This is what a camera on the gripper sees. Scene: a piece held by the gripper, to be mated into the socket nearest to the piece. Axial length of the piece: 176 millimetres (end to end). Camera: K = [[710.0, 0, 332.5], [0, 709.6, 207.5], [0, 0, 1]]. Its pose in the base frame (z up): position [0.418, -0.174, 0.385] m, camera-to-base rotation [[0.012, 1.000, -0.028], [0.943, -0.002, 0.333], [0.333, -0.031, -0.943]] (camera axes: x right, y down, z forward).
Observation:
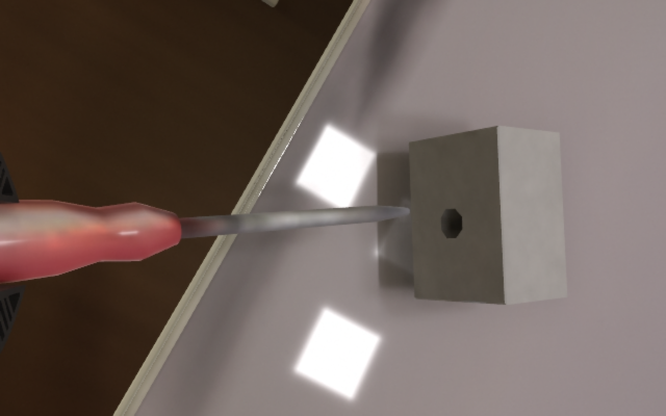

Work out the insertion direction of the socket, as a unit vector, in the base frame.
[0.00, 0.95, -0.32]

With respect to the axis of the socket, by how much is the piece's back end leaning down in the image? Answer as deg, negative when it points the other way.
3

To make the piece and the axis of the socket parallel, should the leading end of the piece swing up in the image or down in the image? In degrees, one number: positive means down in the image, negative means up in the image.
3

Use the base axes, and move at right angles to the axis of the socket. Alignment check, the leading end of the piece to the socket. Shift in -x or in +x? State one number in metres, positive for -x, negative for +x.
-0.0049

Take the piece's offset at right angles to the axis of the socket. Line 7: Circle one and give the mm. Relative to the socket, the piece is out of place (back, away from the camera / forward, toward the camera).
Forward, toward the camera, 1.4 mm

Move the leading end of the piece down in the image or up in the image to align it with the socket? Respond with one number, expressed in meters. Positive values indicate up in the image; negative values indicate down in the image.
-0.0049

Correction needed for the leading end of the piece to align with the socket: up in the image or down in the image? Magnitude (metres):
down, 0.0049 m

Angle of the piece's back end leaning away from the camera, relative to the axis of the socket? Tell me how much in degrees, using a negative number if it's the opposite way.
-1

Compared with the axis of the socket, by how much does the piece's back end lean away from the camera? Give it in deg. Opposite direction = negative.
-1
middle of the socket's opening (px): (450, 223)
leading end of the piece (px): (407, 211)
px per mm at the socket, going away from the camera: 1.9
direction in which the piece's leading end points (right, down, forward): [0.77, -0.05, 0.63]
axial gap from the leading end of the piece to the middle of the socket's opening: 0.0250 m
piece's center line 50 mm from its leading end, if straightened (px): (299, 211)
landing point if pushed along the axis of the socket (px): (453, 211)
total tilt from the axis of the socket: 3 deg
